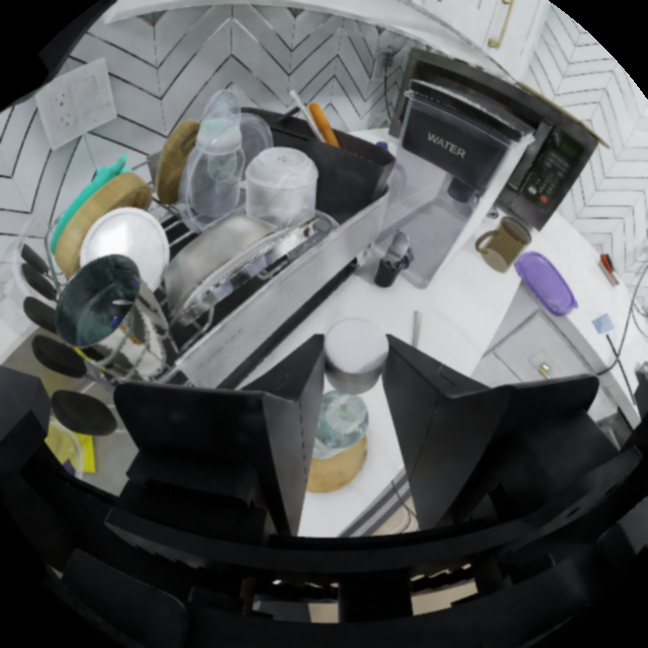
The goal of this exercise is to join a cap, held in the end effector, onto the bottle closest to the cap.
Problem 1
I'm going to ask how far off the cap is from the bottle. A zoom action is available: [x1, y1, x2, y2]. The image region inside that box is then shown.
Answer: [280, 300, 420, 440]
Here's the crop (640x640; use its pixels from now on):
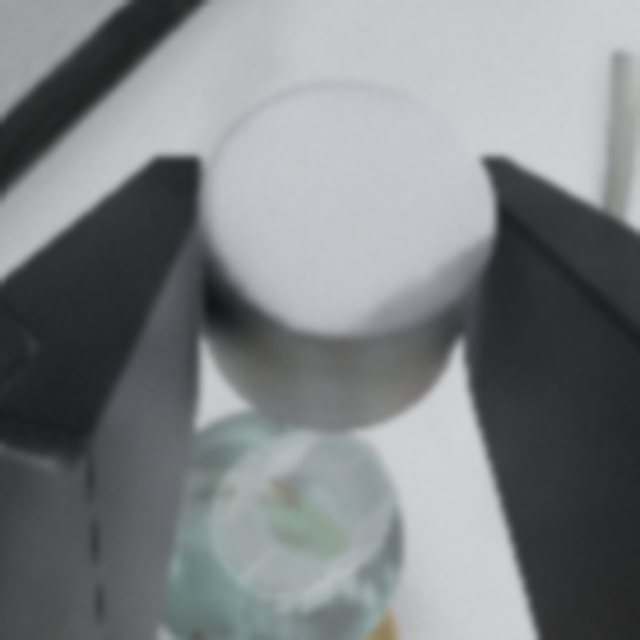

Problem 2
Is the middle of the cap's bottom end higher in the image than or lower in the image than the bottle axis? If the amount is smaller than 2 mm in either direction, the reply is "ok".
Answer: Higher

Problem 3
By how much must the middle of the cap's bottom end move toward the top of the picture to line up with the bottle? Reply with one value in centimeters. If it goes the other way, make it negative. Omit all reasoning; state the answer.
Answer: -0.9

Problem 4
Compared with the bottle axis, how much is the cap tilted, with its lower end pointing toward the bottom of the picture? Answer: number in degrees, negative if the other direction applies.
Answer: 1.6

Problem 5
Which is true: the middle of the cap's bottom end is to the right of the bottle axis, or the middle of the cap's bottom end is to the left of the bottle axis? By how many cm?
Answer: 0.6 cm left

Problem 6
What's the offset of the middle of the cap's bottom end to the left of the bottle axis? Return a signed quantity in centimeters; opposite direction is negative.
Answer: 0.6

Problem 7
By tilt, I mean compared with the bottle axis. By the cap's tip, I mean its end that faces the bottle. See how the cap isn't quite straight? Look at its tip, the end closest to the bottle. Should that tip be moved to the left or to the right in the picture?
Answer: Left

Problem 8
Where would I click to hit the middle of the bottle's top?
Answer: (322, 497)

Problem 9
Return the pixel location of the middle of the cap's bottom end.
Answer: (330, 312)

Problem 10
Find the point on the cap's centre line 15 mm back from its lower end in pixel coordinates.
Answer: (343, 236)

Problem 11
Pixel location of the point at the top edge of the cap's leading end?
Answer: (324, 200)

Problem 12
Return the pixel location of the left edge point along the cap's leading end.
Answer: (201, 315)

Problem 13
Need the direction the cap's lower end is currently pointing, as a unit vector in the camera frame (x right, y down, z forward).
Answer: [0.03, 0.54, 0.84]

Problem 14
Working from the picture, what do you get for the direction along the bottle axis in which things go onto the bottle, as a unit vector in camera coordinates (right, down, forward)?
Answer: [-0.12, 0.52, 0.85]

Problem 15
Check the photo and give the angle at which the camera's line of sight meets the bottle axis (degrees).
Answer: 18.3

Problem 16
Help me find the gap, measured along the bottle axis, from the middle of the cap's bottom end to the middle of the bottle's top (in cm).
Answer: 3.4

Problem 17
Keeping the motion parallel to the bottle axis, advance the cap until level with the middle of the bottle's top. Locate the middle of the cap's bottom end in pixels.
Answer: (265, 423)

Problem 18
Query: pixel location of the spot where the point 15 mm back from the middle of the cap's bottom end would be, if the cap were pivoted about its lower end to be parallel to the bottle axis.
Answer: (371, 241)
